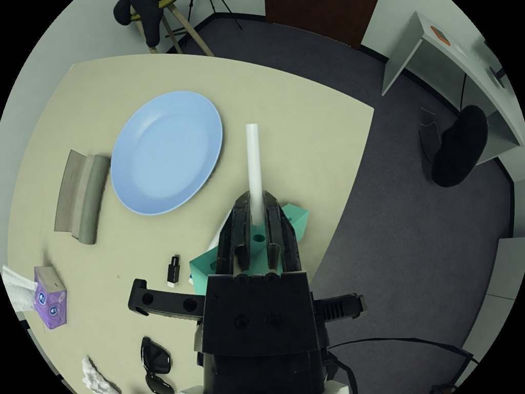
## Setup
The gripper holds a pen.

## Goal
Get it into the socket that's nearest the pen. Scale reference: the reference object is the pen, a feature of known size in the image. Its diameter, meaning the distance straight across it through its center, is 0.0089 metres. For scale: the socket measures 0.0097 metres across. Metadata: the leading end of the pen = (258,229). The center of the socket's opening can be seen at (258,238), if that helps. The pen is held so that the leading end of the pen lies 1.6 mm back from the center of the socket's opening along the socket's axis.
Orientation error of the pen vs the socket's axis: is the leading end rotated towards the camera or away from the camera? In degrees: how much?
0°
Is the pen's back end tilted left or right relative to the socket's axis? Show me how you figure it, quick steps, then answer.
Leading end at (258,229)
50 mm back along its center line: (254,166)
If it were straight, that would be at (264,166)
The difference has a component of 10.4 px left
At about 1.48 px/mm, that's 10.4 / 1.48 = 7.0 mm
Its back end leans asin(7.0 / 50) = 8° that way, so its leading end points right
=> Left
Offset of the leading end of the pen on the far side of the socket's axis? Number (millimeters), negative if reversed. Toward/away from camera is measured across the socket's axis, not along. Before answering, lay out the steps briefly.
Leading end at (258,229), socket at (258,238)
Gap along the axis ≈ 1.6 mm
Pushed straight in, it lands at (258,231)
Its miss has a component of 6.7 px away from the camera
Scale that way ≈ 0.73 px/mm
Offset = 6.7 / 0.73 = 9.2 mm
=> 9.2
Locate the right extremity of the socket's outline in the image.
(265,238)
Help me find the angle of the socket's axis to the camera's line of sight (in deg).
55°
